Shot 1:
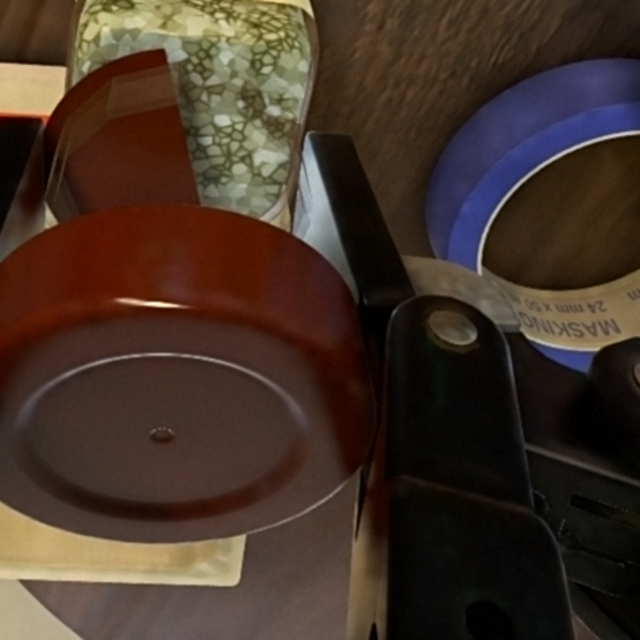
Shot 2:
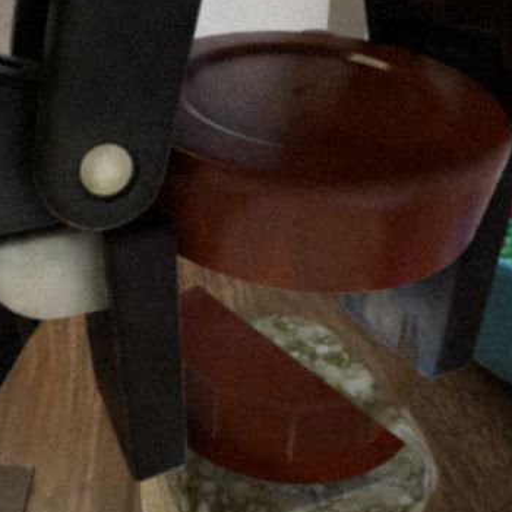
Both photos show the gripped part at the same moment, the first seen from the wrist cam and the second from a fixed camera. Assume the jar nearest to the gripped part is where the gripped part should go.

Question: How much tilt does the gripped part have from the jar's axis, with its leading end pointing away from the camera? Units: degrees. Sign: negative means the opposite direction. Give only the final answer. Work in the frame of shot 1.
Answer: -7
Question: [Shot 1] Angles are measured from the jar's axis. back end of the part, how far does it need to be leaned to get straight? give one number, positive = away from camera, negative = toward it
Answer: -7°
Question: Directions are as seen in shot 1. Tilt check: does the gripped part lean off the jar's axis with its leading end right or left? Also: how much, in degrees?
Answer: 1° left
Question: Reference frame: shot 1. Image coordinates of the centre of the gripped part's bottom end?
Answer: (166, 338)
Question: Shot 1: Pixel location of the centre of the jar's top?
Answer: (177, 212)
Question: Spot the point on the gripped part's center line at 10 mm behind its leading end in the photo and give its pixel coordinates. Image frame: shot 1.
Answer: (163, 424)
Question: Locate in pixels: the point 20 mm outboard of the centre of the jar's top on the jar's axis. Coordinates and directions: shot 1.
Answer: (171, 324)
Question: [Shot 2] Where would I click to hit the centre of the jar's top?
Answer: (278, 307)
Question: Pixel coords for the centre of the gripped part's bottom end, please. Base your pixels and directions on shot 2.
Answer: (286, 174)
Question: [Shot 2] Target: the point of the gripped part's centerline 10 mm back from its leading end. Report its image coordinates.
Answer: (299, 103)
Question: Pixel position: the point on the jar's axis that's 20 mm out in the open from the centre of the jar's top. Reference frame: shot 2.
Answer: (288, 190)
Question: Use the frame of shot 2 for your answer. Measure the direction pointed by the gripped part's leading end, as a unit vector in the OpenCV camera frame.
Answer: [0.00, 0.82, 0.58]
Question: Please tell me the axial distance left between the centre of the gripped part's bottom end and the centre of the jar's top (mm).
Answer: 22.4
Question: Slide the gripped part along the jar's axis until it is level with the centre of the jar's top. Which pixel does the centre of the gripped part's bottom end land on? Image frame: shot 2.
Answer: (274, 307)
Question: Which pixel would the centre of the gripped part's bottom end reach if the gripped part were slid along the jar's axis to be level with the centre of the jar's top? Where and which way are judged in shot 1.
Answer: (174, 211)
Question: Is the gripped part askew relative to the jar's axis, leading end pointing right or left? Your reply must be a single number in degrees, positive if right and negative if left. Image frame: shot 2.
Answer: -5
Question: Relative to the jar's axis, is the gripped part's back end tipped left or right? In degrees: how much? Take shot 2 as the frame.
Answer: 5° right
